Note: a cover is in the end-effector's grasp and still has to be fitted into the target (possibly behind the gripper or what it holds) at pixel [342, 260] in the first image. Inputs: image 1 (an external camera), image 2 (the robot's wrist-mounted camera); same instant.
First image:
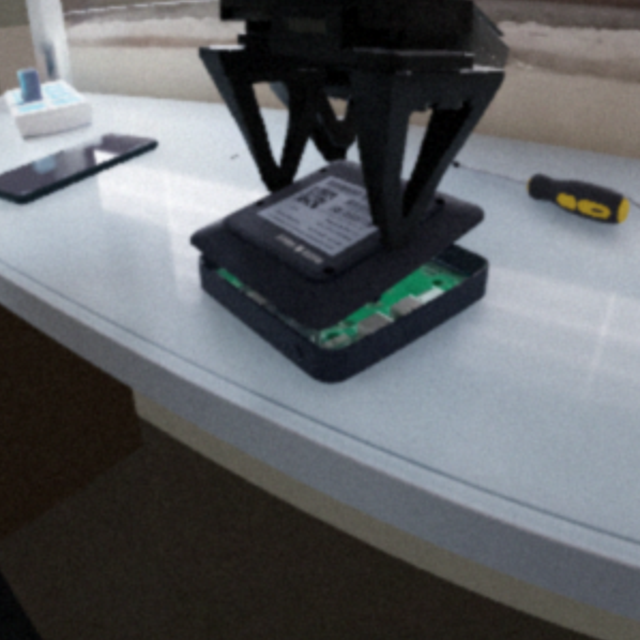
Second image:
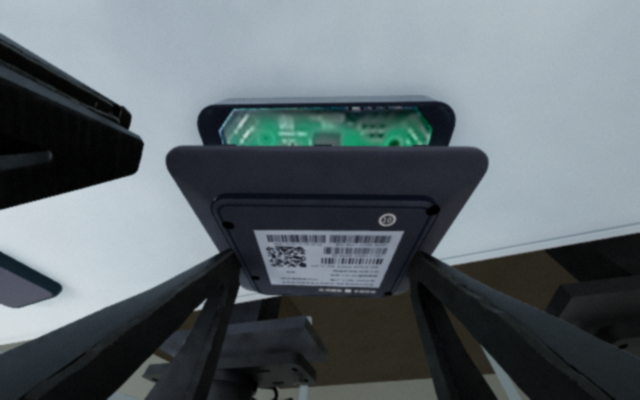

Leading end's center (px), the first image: [333, 233]
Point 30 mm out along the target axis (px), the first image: [342, 203]
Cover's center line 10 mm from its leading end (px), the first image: [331, 214]
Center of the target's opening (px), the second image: [324, 212]
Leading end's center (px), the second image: [323, 240]
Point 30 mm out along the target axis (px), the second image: [323, 254]
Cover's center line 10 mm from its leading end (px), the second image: [323, 258]
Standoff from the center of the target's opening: 16.3 mm
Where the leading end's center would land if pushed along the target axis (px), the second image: [324, 219]
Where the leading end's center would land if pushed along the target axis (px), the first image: [333, 263]
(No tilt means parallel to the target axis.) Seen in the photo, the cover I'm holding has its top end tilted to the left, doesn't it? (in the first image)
Yes
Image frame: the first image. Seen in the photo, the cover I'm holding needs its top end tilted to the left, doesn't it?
No
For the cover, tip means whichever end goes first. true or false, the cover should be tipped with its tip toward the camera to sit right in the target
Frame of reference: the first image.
true
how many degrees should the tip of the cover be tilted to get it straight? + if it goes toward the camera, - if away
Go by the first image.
+6°
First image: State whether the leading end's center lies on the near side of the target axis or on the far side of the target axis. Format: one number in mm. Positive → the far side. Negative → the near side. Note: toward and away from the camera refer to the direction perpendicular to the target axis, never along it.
-3.3
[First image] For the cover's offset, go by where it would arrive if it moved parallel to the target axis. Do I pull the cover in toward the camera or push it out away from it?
Push it out away from the camera, 3.3 mm.
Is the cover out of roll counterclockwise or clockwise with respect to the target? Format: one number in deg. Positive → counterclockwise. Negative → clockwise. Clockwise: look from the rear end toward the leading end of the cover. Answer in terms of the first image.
-1
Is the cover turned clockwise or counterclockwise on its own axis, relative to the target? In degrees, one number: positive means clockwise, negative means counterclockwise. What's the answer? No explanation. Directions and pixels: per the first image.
1
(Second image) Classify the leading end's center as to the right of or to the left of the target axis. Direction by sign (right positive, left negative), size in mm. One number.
-0.1
